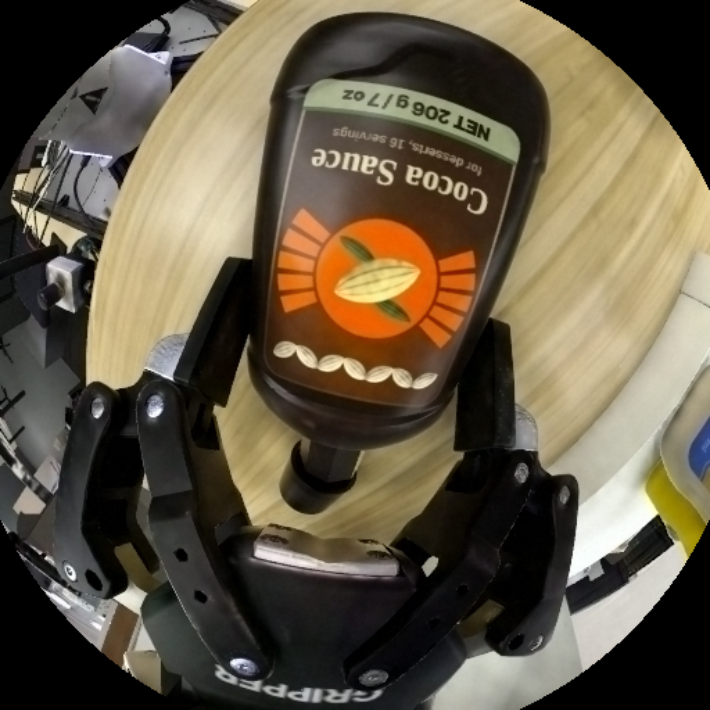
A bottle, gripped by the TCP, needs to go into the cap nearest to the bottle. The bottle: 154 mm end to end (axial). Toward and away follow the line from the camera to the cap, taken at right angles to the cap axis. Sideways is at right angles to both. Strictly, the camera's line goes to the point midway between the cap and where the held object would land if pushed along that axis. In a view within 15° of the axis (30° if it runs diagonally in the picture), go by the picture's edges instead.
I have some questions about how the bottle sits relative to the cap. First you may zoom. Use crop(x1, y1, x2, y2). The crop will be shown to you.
crop(230, 200, 570, 540)
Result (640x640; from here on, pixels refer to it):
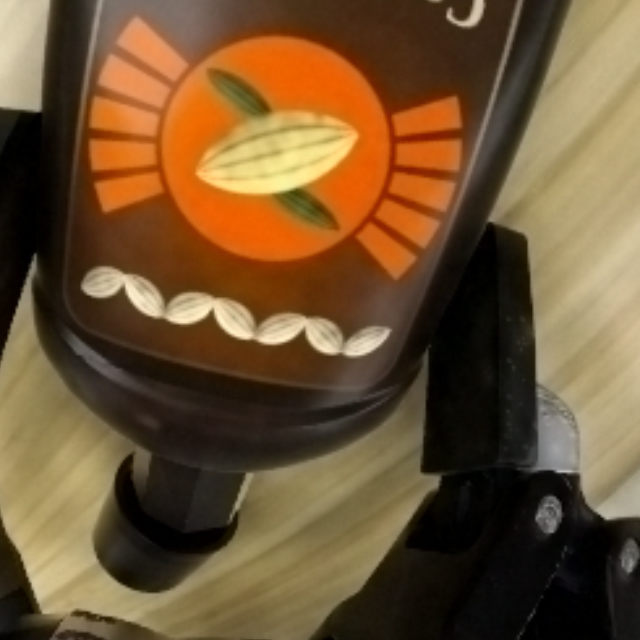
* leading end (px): [188, 487]
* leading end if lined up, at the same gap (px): [187, 486]
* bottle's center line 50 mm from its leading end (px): [235, 298]
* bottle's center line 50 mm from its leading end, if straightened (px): [304, 321]
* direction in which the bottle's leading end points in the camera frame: [-0.21, 0.86, 0.46]
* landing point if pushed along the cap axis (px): [181, 497]
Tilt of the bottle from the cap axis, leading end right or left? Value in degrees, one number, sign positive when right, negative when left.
13.7
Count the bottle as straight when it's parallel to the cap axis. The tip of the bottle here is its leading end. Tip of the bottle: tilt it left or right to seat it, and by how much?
Left by 13.7°
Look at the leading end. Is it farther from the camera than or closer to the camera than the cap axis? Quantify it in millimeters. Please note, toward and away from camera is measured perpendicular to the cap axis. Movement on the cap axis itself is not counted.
0 mm
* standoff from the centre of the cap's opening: 4 mm
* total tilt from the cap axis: 14.6°
